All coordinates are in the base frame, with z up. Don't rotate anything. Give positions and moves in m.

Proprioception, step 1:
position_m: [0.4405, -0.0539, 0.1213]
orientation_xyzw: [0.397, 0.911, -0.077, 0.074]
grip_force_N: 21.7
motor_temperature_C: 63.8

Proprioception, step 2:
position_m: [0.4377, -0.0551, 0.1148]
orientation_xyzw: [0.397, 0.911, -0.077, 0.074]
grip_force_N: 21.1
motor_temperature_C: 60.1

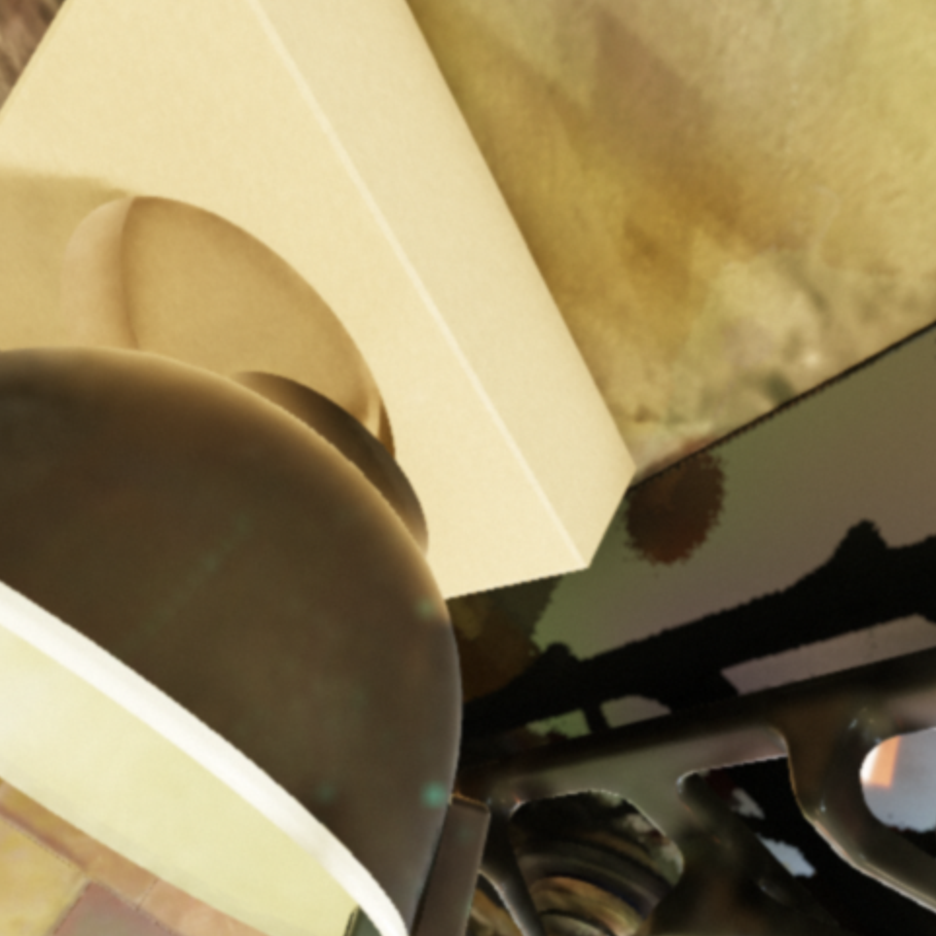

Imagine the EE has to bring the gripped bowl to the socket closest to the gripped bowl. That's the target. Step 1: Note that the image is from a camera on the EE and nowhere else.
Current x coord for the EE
0.4377 m
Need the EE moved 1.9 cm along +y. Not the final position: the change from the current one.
[0.0000, 0.0190, 0.0000]
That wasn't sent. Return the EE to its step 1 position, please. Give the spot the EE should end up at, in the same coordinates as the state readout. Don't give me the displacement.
[0.4405, -0.0539, 0.1213]
